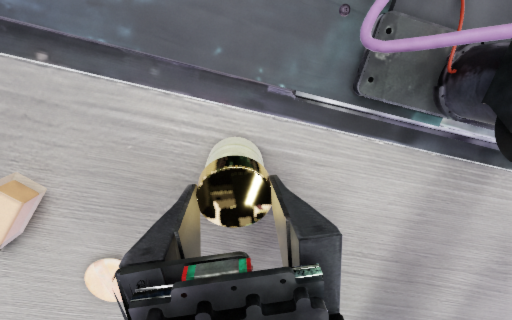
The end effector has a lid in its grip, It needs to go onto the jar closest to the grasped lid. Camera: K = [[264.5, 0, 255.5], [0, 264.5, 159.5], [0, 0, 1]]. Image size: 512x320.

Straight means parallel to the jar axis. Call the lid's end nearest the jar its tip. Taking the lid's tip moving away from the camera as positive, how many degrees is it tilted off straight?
-11°
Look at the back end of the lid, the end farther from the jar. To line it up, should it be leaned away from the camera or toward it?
Toward it
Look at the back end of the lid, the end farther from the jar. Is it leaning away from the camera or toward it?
Away
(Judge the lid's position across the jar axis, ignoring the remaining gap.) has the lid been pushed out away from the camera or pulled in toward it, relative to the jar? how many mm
pulled in toward the camera, 3.6 mm
